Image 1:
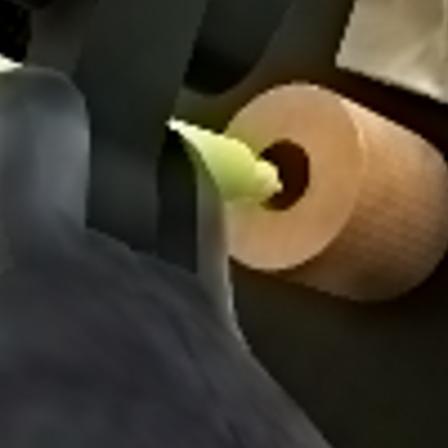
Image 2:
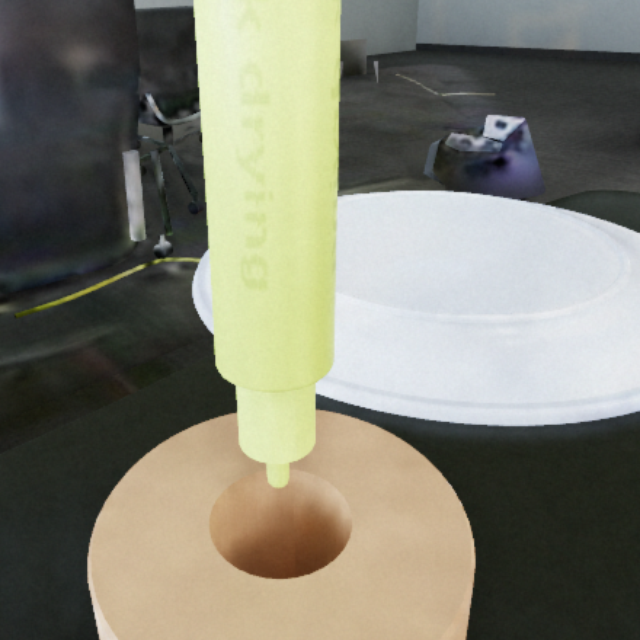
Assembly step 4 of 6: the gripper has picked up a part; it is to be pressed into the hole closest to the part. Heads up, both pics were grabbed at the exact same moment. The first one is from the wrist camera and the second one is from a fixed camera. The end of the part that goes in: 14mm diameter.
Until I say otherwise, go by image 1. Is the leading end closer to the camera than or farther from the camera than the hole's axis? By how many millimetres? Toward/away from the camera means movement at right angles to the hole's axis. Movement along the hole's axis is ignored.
closer, 2.7 mm
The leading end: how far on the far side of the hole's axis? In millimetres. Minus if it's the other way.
-2.7
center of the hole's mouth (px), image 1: (279, 175)
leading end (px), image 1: (279, 188)
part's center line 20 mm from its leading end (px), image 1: (226, 170)
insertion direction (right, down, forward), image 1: [0.73, 0.27, 0.63]
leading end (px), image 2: (278, 485)
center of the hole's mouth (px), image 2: (280, 518)
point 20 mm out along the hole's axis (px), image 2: (276, 381)
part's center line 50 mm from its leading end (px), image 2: (267, 80)
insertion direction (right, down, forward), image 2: [0.03, 0.92, 0.40]
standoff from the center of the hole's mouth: 1.6 mm
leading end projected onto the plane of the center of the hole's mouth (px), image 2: (278, 495)
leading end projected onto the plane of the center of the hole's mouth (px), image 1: (283, 190)
